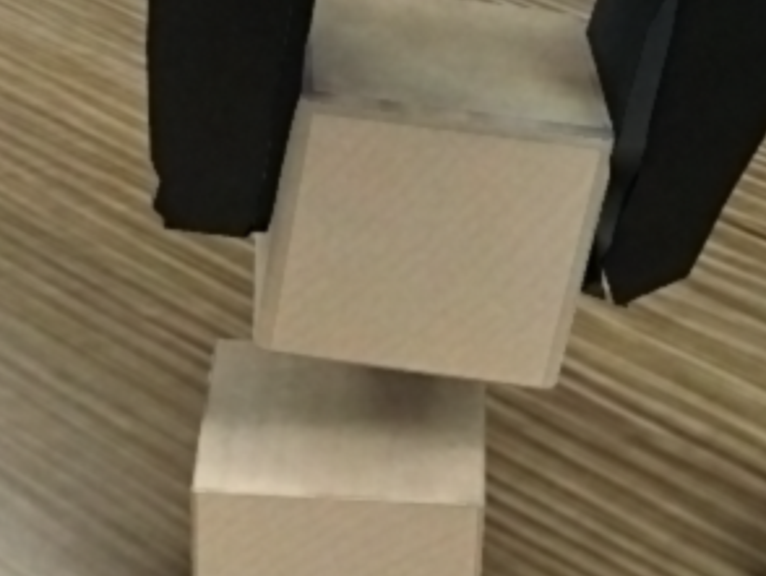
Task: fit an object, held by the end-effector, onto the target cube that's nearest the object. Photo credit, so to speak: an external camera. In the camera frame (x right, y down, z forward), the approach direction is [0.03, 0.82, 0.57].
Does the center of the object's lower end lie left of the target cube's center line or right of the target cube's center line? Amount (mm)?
5.4 mm right
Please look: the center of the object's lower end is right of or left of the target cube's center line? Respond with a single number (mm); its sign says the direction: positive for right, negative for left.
5.4
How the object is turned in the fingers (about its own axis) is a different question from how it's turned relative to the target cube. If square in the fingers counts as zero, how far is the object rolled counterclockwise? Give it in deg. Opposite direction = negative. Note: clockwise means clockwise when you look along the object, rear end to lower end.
-1
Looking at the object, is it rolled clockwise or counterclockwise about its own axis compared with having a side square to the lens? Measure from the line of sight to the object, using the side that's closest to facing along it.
Counterclockwise
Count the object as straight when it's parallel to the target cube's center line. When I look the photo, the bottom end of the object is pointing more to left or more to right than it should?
left
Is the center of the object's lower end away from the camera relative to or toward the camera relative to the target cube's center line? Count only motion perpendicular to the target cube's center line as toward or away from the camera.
Away
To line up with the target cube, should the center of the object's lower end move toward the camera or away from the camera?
Toward
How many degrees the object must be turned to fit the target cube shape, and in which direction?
2° clockwise
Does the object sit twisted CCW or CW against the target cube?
It sits twisted 2° CCW.
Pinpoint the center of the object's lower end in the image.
[398, 296]
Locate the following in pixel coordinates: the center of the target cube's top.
[343, 415]
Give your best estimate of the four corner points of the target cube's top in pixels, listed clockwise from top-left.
[213, 336], [485, 347], [487, 503], [188, 490]
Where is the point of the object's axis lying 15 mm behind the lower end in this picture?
[423, 171]
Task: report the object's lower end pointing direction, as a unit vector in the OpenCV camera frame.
[-0.12, 0.83, 0.55]
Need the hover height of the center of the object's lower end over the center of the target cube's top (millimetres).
11.5
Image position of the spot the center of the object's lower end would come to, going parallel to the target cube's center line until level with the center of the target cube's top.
[394, 385]
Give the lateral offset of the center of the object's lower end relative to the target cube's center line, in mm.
8.2
